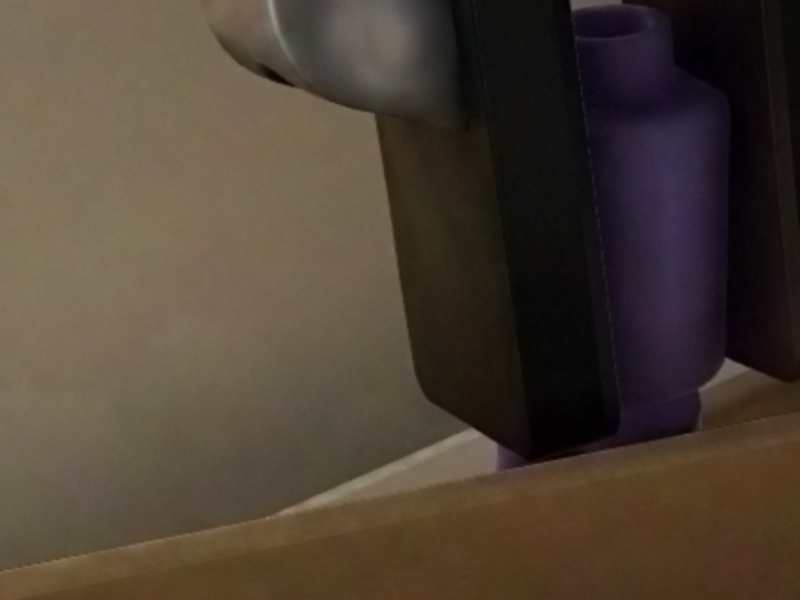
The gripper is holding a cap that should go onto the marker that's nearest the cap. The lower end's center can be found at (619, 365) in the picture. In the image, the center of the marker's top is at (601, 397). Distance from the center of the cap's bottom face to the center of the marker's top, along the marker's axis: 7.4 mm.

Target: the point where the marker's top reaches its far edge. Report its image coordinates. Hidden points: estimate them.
(603, 343)

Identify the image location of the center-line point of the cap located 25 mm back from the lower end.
(603, 37)

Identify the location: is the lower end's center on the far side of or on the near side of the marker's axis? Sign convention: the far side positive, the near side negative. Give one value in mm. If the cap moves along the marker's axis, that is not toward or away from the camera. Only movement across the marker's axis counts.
-6.8

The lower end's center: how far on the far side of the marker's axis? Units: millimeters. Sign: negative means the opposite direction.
-6.8

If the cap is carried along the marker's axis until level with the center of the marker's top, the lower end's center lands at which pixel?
(615, 447)

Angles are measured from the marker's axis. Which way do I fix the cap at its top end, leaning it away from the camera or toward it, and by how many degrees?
Toward the camera, 7°

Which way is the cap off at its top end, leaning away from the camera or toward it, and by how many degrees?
Away from the camera, 7°

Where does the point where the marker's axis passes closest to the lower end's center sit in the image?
(604, 316)

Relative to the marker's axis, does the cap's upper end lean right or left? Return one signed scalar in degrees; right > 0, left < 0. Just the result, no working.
-5

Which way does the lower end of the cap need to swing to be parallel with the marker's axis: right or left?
Left

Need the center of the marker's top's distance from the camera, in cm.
20.2 cm
